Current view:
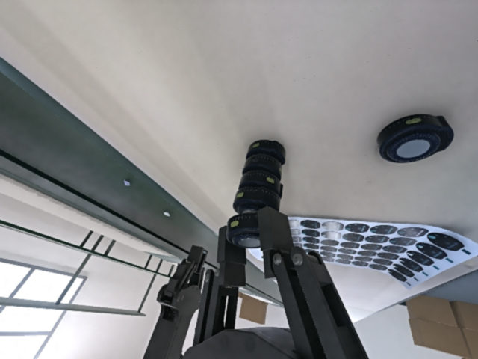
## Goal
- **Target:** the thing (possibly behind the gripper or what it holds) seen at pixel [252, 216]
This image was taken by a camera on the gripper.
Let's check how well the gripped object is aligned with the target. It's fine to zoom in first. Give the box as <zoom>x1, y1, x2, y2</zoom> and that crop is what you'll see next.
<zoom>210, 170, 310, 270</zoom>
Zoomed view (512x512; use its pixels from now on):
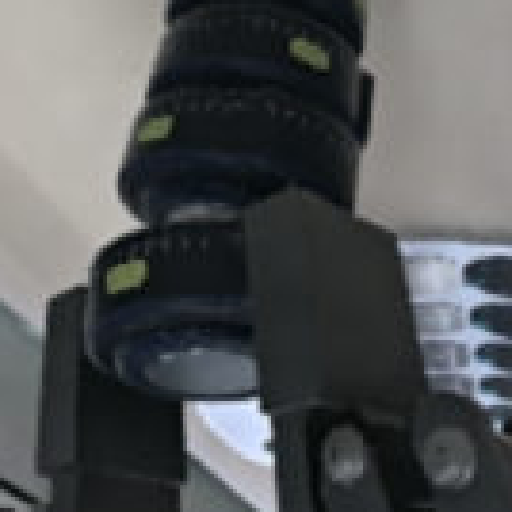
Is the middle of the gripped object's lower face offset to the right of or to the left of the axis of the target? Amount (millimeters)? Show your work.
Leading end at [214, 272], target at [220, 239]
Gap along the axis ≈ 5.1 mm
Pushed straight on, it lands at [222, 234]
Its miss has a component of 1.4 px right
Scale that way ≈ 8.04 px/mm
Offset = 1.4 / 8.04 = 0.2 mm
Answer: 0.2 mm right
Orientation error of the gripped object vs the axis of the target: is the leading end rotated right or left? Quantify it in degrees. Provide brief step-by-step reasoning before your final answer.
Leading end at [214, 272]
10 mm back along its center line: [215, 353]
If it were straight, that would be at [198, 353]
The difference has a component of 16.9 px right
At about 8.76 px/mm, that's 16.9 / 8.76 = 1.9 mm
Its tail end leans asin(1.9 / 10) = 11° that way, so its leading end points left
Answer: 11° left
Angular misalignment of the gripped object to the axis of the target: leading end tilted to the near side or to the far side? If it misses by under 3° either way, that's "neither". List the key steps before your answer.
Leading end at [214, 272]
10 mm back along its center line: [215, 353]
If it were straight, that would be at [198, 353]
The difference has a component of 1.9 px to the near side
At about 2.6 px/mm, that's 1.9 / 2.6 = 0.7 mm
Its tail end leans asin(0.7 / 10) = 4° that way, so its leading end points to the far side
Answer: far side
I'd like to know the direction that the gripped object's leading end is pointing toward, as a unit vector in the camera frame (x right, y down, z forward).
[0.03, -0.78, 0.62]
